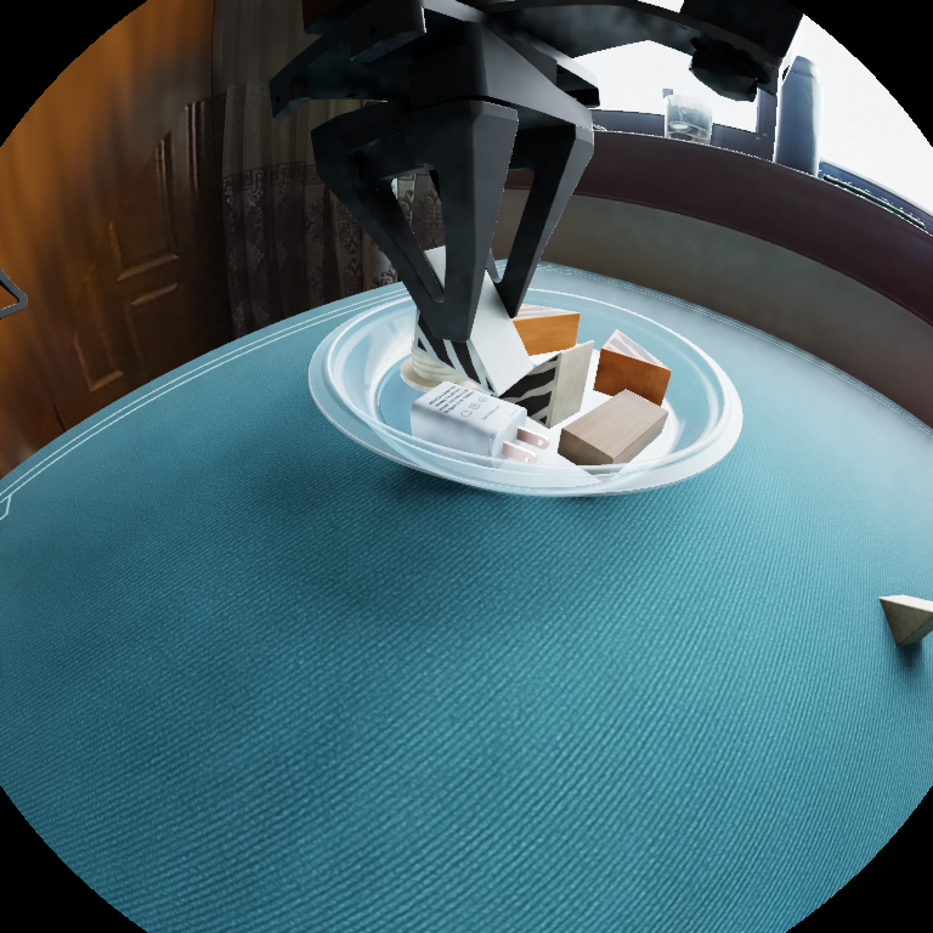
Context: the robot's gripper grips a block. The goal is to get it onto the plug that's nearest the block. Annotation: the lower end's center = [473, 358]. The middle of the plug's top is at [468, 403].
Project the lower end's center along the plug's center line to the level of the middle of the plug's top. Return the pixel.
[472, 403]
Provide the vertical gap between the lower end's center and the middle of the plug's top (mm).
21 mm
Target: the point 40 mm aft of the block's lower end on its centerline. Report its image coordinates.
[493, 266]
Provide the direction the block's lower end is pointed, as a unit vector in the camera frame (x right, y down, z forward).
[-0.16, 0.63, 0.76]
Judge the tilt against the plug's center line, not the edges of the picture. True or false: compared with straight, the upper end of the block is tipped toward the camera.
True
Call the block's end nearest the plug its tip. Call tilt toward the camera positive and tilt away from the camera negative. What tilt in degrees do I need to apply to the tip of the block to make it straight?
+10°
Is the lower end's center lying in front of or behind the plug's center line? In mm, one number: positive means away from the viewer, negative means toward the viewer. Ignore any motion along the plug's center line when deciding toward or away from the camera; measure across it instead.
0
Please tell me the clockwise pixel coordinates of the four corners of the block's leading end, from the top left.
[412, 348], [454, 326], [533, 369], [497, 398]
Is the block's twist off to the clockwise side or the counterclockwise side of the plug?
clockwise
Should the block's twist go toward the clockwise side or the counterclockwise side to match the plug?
counterclockwise
